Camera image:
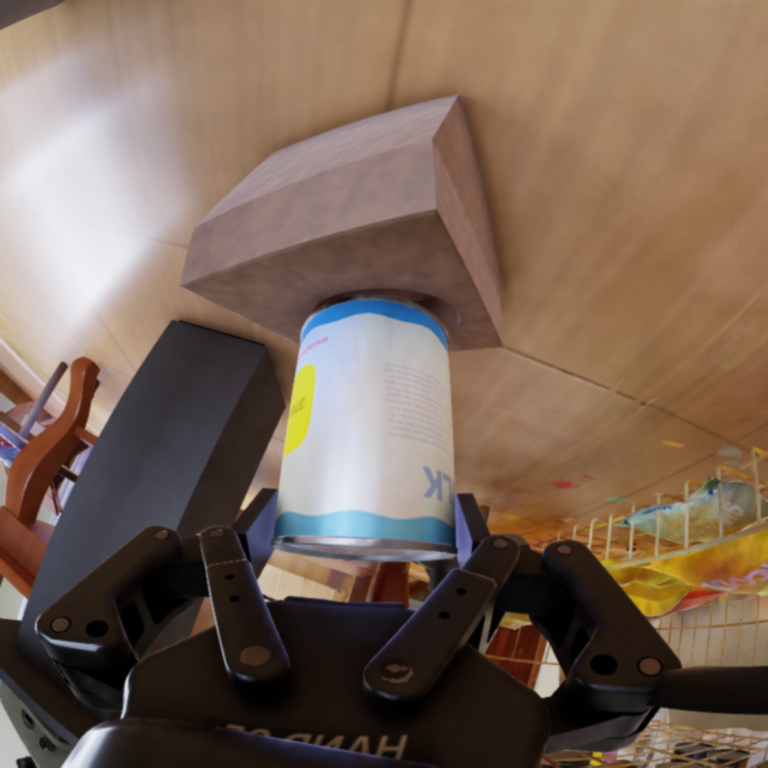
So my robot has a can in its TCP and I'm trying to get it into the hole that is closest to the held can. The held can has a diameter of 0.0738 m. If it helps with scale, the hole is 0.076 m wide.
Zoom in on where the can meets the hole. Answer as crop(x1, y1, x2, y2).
crop(160, 200, 620, 660)
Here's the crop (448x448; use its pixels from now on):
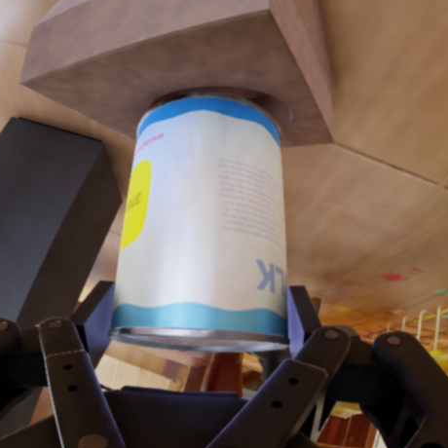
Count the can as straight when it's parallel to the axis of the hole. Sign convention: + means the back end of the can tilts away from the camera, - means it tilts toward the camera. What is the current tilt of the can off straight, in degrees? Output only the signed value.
-17
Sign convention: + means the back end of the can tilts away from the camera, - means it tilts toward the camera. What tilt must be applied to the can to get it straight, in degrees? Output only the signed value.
+17
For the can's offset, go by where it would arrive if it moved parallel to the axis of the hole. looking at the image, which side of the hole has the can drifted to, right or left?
left
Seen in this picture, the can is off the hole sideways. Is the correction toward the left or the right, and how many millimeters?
Toward the right, 5.4 mm
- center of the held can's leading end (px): (208, 140)
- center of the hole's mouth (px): (219, 118)
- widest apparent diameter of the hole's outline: 146 px
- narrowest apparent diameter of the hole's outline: 55 px
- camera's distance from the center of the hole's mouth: 20.0 cm
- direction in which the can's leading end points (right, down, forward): [0.03, -0.87, 0.49]
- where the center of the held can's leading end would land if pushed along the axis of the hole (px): (209, 117)
